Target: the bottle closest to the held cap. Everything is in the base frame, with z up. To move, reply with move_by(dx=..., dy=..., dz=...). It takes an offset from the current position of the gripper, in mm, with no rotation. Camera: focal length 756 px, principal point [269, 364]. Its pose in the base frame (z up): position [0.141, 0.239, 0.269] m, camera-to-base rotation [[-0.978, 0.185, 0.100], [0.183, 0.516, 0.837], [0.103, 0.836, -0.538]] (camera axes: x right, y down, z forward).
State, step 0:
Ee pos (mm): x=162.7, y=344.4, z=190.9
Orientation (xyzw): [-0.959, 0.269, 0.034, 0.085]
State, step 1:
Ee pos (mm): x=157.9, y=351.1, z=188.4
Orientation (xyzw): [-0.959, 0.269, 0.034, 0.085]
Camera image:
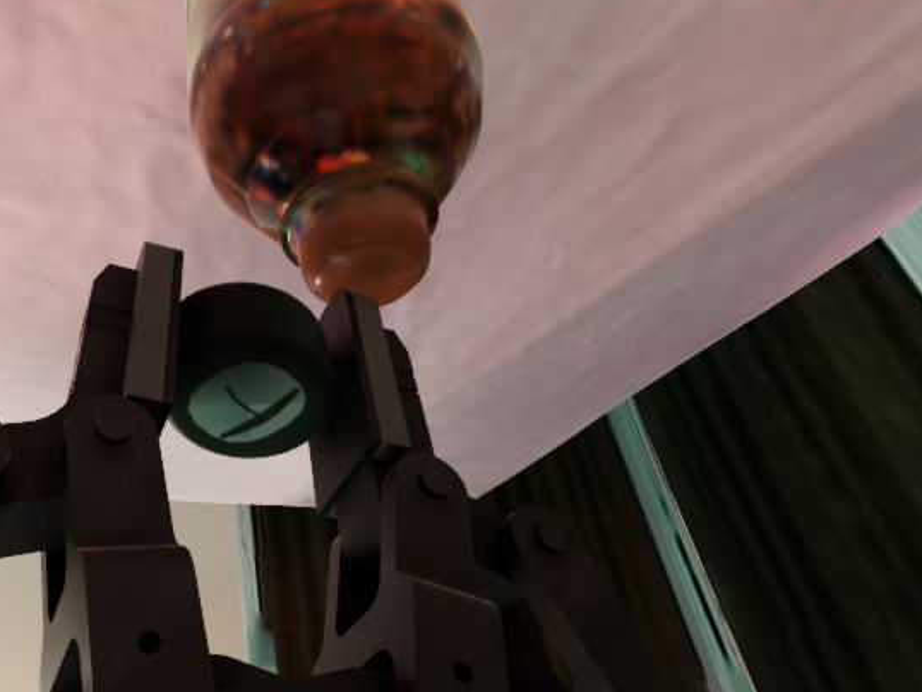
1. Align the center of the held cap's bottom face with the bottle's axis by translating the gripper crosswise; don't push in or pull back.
move_by(dx=-25.4, dy=5.4, dz=0.0)
